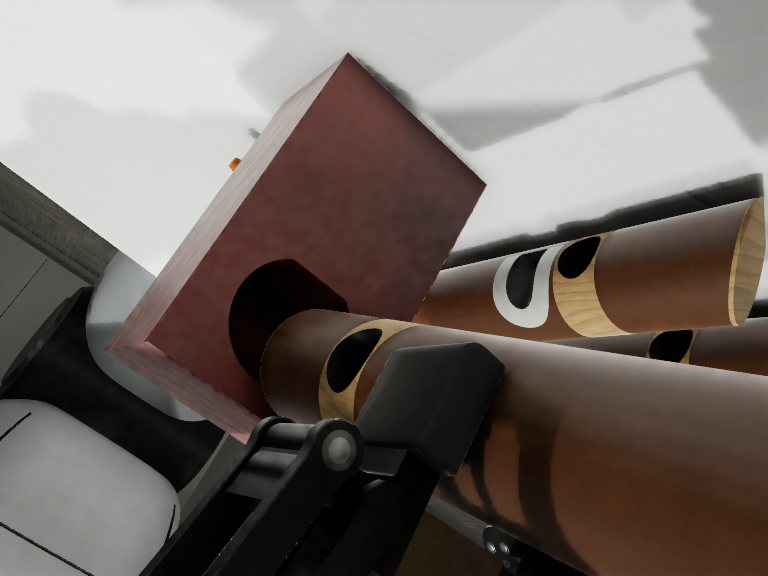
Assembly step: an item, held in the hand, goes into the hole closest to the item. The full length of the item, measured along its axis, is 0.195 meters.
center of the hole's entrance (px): [292, 325]
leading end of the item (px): [317, 368]
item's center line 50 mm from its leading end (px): [420, 401]
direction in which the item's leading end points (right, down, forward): [-0.48, -0.04, 0.88]
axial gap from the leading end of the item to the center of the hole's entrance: 4.9 mm
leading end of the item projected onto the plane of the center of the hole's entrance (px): [308, 368]
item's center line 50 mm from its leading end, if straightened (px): [430, 361]
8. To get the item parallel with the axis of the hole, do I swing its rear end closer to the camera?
no
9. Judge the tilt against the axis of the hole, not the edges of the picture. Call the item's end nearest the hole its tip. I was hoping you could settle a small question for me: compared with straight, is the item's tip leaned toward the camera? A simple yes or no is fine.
No
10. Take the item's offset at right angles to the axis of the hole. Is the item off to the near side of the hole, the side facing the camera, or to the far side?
far
